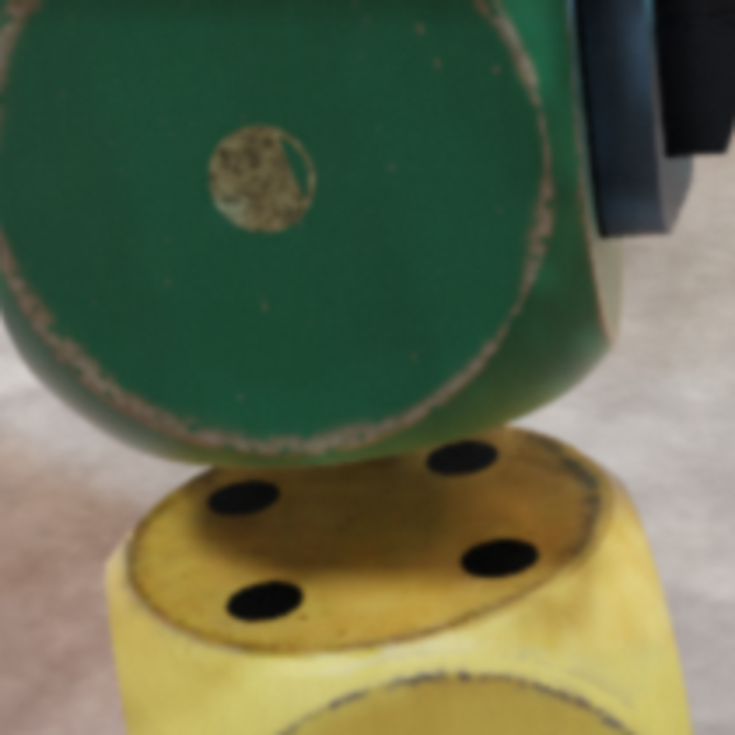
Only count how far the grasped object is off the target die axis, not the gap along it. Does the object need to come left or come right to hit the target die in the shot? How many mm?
Left, 0.7 mm

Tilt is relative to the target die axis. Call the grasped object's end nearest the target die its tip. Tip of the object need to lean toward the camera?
No

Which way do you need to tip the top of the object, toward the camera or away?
toward

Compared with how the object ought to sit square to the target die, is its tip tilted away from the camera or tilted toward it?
Toward it

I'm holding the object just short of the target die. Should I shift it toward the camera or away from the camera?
I should shift it toward the camera.
